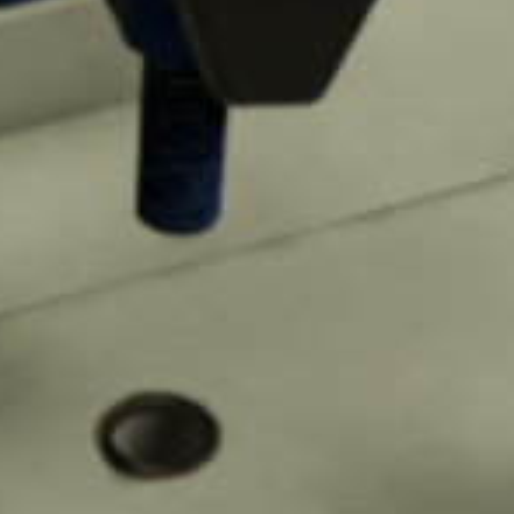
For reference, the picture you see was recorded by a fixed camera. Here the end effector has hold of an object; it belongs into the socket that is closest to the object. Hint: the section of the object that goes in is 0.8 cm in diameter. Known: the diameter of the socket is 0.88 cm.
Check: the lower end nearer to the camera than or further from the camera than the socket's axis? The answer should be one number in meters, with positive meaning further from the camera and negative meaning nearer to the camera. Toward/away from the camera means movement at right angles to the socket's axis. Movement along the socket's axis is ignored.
+0.0058
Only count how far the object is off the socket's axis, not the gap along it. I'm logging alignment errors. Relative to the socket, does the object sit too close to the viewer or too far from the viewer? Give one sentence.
It sits too far from the viewer.
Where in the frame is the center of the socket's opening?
(157, 435)
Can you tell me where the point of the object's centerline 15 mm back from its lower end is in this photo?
(185, 79)
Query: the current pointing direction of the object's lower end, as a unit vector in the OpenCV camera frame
[0.03, 0.79, 0.61]
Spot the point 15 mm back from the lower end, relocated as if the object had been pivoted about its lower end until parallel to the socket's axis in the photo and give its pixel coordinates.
(180, 80)
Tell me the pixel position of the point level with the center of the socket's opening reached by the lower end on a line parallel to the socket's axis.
(173, 397)
